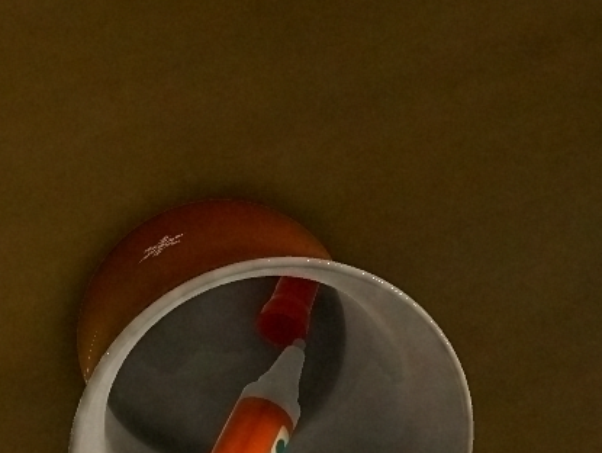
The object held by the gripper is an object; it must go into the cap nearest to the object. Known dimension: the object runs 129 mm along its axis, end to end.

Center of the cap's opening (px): x=281, y=329
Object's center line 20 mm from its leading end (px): x=277, y=390
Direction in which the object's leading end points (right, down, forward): [0.37, -0.64, 0.67]
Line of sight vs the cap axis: 48°
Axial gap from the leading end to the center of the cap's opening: 4.4 mm
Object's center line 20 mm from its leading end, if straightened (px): x=281, y=393
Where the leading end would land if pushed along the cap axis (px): x=304, y=330
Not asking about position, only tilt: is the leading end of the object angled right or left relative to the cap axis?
Right
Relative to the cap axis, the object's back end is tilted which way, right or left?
Left
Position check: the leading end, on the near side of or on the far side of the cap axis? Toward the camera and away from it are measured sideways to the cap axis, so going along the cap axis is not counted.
Near side
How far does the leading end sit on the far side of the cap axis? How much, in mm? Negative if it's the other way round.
-2.9
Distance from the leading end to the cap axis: 7.2 mm
